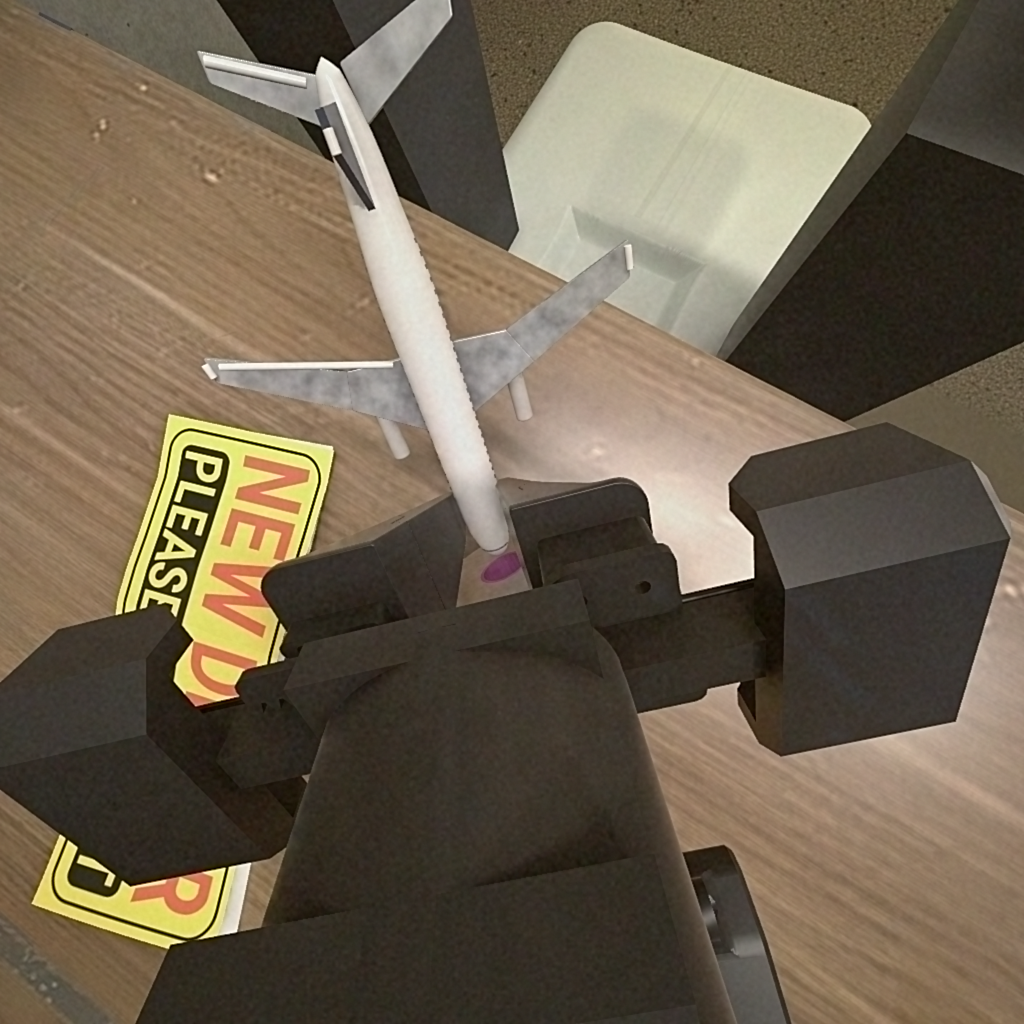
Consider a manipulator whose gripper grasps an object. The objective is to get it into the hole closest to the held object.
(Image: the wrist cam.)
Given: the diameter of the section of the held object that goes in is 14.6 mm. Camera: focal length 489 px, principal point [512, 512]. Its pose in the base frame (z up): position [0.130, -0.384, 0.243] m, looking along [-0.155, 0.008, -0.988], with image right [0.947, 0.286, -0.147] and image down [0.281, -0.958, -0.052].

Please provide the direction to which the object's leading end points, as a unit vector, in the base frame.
[0.37, -0.66, -0.65]

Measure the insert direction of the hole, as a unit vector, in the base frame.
[0.59, -0.68, -0.43]

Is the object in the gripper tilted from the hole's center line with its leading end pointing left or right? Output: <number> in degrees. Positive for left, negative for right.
6.1

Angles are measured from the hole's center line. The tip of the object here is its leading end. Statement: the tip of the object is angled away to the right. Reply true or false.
false

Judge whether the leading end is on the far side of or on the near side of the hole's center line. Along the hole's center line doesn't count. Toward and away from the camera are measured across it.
far side

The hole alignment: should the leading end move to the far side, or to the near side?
near side

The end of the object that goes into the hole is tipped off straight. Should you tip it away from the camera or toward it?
toward

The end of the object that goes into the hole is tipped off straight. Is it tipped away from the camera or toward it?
away

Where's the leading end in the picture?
[498, 552]

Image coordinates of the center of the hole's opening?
[504, 566]

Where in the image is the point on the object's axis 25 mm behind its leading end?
[479, 501]

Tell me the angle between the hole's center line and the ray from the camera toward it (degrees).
65.4

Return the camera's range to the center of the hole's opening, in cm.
18.6 cm

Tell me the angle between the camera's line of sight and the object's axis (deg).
50.4

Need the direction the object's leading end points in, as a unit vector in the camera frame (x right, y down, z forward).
[0.25, 0.77, 0.58]

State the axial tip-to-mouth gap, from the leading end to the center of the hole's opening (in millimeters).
4.1

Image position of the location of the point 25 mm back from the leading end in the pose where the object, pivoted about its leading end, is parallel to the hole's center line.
[468, 497]

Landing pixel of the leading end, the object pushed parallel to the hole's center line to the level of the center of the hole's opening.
[503, 561]
